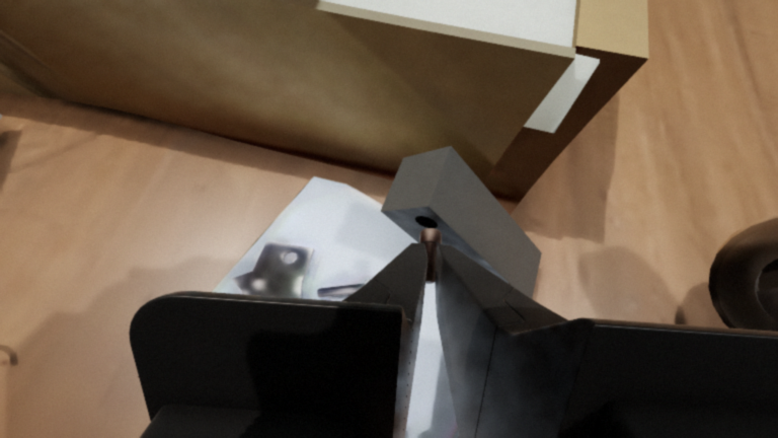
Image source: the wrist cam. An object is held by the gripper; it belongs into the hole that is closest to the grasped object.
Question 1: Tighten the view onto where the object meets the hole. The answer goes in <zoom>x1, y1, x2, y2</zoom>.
<zoom>370, 210, 480, 320</zoom>
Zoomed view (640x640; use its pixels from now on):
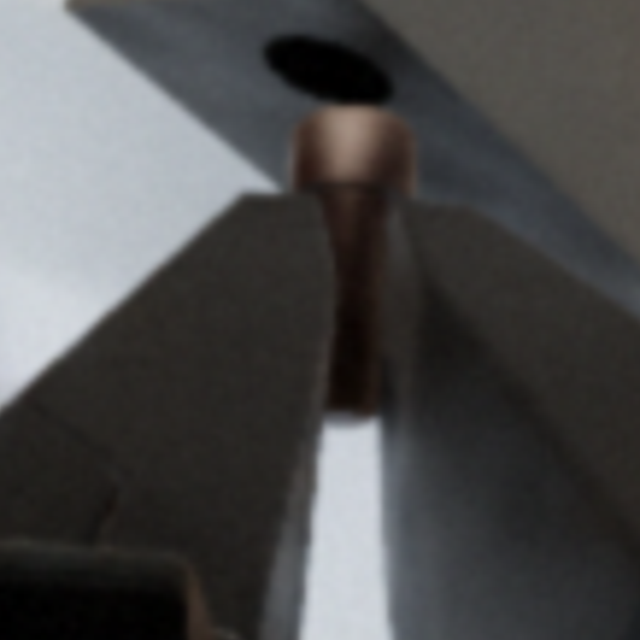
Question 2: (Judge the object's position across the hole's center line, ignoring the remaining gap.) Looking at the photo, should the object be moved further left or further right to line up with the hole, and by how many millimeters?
Further left, 2.4 mm
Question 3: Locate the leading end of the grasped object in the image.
(354, 125)
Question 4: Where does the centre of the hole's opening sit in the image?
(328, 72)
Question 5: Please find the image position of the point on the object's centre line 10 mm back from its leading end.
(345, 301)
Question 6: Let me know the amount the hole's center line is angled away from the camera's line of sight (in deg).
65
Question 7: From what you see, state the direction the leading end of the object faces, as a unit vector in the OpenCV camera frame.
[0.09, -0.91, 0.40]
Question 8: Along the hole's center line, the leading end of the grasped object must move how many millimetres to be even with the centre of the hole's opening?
2.7 mm
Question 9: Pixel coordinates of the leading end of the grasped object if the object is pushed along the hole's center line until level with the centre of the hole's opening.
(369, 83)
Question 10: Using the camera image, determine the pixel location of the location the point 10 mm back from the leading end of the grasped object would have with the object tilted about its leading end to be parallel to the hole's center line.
(296, 288)
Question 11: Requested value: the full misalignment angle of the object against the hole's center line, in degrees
16
